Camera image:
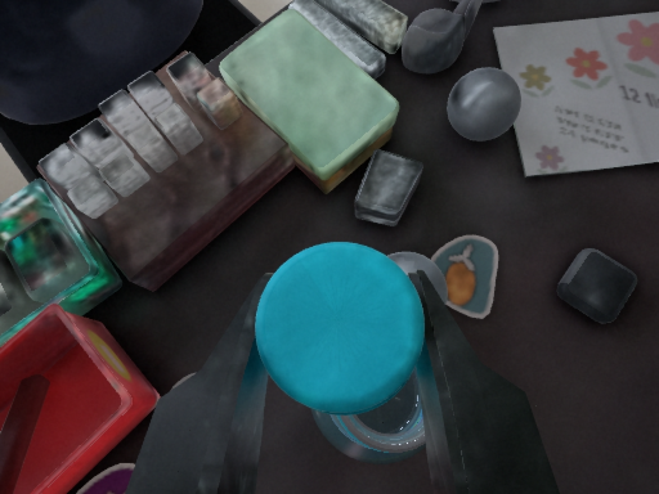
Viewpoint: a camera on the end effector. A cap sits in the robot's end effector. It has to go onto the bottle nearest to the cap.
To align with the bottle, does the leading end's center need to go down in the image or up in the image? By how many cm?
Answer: down, 1.14 cm

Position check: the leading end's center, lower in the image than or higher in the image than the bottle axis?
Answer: higher

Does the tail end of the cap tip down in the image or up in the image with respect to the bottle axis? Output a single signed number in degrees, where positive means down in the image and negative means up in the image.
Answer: 0

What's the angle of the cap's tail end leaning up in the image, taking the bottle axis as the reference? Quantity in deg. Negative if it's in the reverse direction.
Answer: 0
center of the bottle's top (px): [392, 389]
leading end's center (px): [342, 332]
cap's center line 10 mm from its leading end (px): [340, 326]
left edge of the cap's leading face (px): [266, 333]
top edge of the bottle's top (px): [390, 333]
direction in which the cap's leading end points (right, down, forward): [0.07, 0.31, 0.95]
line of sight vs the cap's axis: 7°

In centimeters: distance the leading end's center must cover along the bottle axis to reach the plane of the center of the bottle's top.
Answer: Unclear from nearly end-on: probably 0.30 to 1.40 cm. A side view would settle it.
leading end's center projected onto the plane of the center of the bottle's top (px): [344, 337]
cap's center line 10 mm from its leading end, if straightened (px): [340, 326]
